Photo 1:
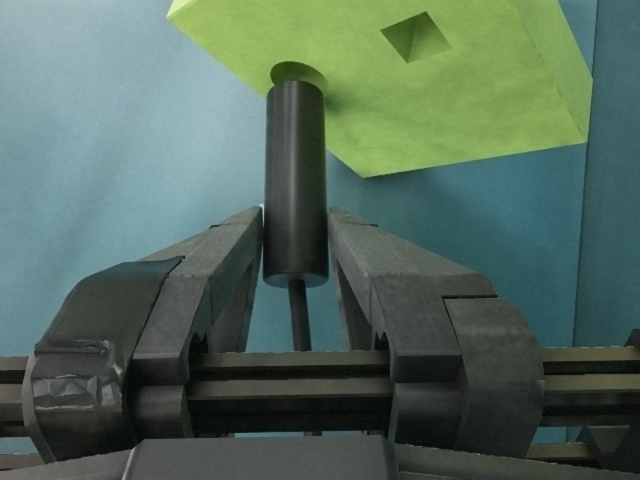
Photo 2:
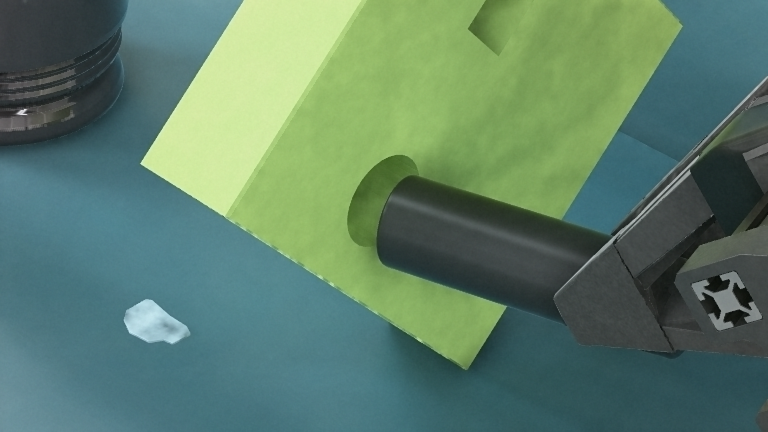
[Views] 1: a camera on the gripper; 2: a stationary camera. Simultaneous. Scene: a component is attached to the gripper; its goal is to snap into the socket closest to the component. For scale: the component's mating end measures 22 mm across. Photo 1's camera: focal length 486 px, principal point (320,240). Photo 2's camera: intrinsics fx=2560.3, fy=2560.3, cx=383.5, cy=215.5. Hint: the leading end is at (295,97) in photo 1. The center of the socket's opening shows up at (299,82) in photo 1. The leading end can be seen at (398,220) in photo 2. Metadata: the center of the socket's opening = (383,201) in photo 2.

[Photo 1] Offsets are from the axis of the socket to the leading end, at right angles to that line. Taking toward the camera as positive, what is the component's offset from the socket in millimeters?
-2.4 mm
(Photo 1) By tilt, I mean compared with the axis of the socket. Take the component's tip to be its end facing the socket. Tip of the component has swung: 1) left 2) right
1
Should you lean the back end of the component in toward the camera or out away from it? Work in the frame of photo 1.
away
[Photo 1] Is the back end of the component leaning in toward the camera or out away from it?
toward
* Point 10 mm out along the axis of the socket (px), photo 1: (292,104)
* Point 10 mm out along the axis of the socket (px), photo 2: (414,219)
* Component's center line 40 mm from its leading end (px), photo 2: (555,270)
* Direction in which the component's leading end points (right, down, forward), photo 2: [-0.87, -0.28, 0.41]
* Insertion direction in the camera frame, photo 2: [-0.71, -0.42, 0.57]
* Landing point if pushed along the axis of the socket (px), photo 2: (382,210)
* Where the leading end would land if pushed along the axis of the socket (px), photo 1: (298,86)
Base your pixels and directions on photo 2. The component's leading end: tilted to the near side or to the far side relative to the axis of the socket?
Near side
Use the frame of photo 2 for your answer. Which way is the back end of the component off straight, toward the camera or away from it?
Away from the camera, by 10°.
